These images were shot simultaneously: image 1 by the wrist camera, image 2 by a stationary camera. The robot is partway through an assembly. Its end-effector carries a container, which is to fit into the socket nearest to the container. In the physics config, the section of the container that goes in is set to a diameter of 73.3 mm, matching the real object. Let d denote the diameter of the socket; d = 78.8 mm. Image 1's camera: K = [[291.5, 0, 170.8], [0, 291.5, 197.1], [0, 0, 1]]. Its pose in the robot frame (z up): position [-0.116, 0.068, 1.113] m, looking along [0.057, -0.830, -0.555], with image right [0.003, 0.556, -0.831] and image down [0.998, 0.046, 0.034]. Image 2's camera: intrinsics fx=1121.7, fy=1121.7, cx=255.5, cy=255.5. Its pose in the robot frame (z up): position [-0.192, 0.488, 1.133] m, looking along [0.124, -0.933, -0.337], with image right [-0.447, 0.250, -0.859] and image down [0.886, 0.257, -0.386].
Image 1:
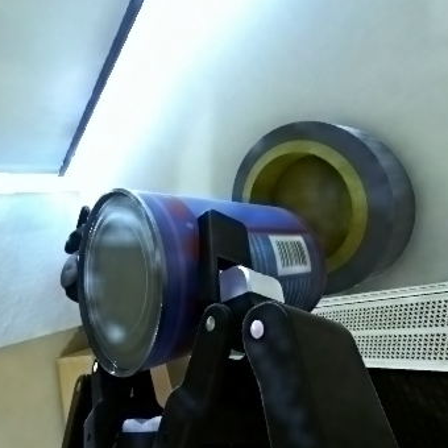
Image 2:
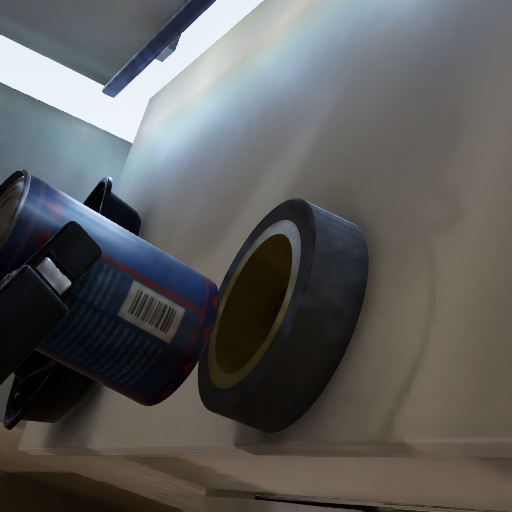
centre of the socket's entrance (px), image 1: [292, 208]

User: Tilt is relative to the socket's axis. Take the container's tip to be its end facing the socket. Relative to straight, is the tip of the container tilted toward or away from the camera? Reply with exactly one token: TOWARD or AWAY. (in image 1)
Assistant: AWAY

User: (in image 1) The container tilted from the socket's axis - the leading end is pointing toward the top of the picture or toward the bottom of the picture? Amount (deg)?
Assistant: 6° down

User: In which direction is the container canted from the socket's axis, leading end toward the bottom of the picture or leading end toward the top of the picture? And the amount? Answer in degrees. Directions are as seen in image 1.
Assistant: 6° down
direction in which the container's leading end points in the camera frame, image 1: [0.79, 0.09, 0.61]
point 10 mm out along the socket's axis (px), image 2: [235, 295]
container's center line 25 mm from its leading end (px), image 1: [245, 264]
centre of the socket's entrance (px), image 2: [252, 303]
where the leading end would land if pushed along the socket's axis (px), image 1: [295, 256]
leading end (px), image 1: [269, 262]
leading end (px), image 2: [177, 342]
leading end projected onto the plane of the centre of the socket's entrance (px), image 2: [224, 361]
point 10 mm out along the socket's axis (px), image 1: [284, 209]
